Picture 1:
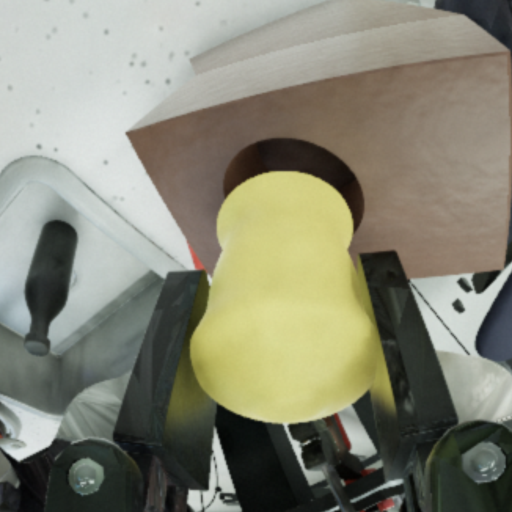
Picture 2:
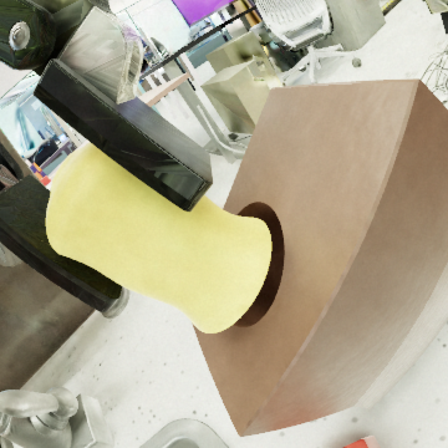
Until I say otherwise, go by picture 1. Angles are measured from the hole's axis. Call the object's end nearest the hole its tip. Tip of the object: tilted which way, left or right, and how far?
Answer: 10.7° to the left

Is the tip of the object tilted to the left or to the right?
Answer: The tip is tilted to the left.

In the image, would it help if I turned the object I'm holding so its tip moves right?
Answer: Yes

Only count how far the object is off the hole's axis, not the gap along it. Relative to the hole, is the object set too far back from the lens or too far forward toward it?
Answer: Too far back from the lens, 5 mm.

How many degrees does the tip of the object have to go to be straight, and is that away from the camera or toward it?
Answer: 12.4°, toward the camera
